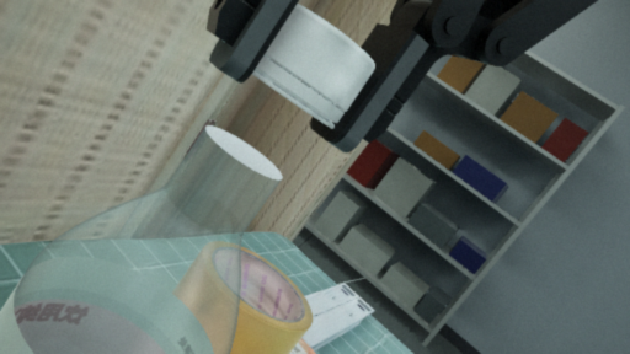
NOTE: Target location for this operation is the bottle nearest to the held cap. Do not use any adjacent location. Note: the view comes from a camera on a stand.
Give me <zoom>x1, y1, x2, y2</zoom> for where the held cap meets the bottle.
<zoom>200, 0, 420, 220</zoom>
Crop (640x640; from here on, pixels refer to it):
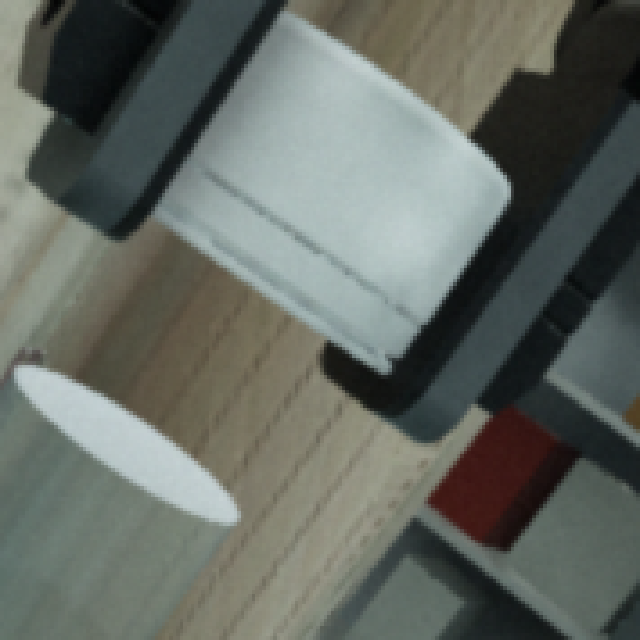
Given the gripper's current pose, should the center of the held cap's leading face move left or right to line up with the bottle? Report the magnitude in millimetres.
left, 0.9 mm
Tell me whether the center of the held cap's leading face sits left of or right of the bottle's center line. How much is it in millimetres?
right, 0.9 mm
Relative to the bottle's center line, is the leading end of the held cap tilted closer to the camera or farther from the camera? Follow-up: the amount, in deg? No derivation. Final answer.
closer, 3 degrees
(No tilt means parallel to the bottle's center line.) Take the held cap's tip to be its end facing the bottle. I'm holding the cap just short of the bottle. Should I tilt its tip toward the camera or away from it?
Away from the camera.
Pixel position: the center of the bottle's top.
(129, 443)
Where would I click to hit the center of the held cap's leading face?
(253, 283)
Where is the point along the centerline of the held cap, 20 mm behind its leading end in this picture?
(375, 105)
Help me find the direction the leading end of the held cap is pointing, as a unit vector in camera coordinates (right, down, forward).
[-0.57, 0.81, 0.12]
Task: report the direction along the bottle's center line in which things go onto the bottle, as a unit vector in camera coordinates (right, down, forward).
[-0.58, 0.80, 0.17]
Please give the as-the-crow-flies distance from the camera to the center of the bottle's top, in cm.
14.8 cm
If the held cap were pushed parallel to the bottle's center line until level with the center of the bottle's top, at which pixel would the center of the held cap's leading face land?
(135, 451)
